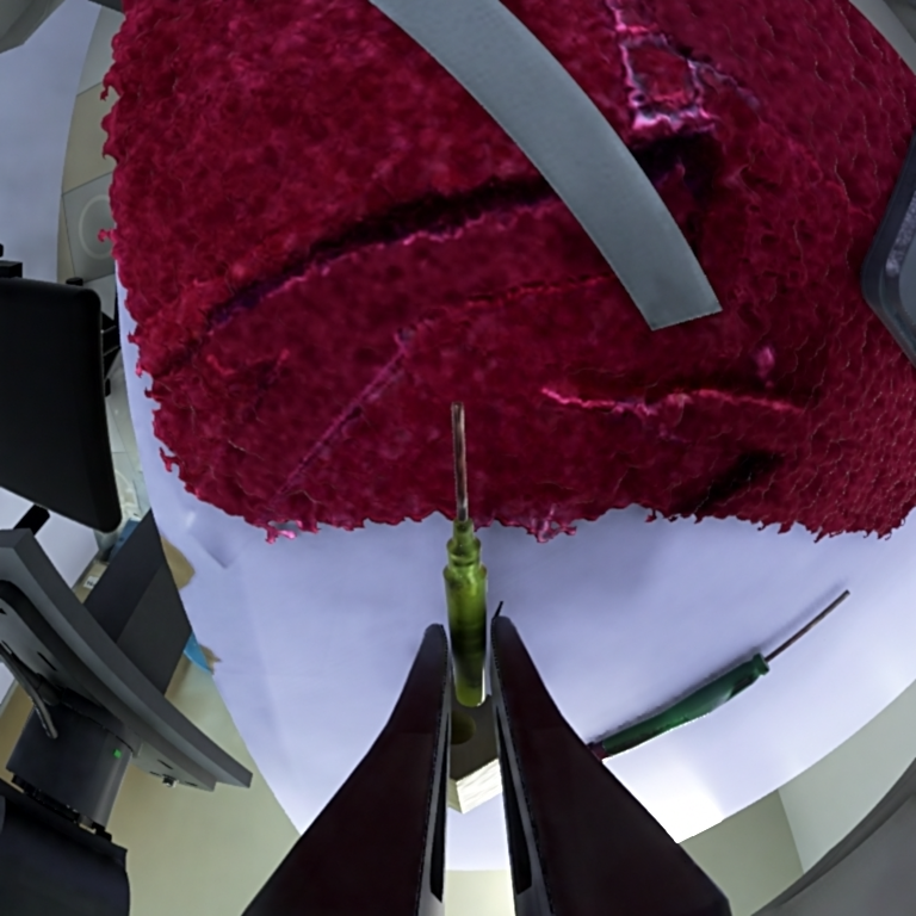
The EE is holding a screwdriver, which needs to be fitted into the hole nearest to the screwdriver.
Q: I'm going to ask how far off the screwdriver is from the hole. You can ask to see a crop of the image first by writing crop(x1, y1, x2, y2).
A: crop(400, 610, 580, 790)
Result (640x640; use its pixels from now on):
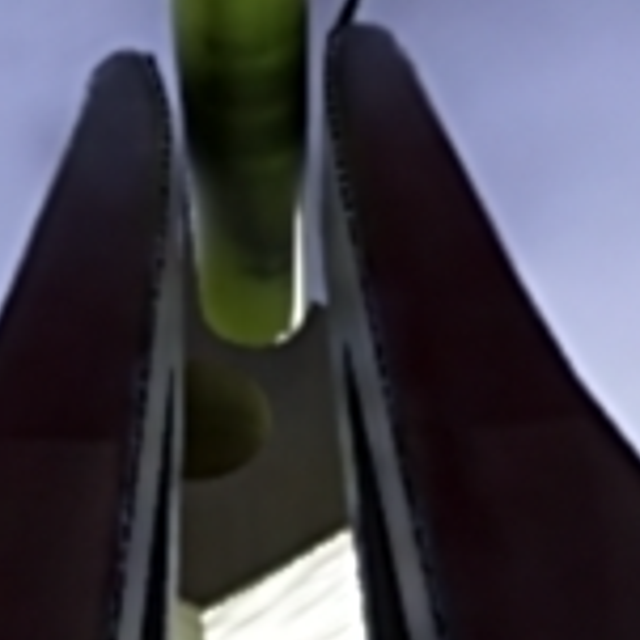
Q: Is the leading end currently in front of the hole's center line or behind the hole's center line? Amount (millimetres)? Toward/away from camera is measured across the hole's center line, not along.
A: Behind, 3.4 mm
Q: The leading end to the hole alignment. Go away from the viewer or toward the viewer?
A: Toward
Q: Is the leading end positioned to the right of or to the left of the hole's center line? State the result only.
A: Right
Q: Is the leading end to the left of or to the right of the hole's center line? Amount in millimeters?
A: Right, 5.5 mm
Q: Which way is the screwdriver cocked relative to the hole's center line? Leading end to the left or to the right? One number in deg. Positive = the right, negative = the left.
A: -1
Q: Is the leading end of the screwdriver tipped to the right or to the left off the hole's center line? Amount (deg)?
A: Left, 1°
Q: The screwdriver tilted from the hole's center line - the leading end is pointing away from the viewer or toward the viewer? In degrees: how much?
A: Toward, 3°
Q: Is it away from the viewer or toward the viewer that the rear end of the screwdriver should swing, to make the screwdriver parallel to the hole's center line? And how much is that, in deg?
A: Toward, 3°
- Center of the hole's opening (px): (196, 420)
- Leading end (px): (255, 305)
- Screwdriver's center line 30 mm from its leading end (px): (242, 61)
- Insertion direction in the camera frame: [0.05, 0.85, 0.52]
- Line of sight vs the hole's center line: 24°
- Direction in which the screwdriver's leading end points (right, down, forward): [0.05, 0.88, 0.48]
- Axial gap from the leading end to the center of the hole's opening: 13.3 mm
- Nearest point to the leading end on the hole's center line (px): (186, 350)
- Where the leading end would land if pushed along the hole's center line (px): (259, 377)
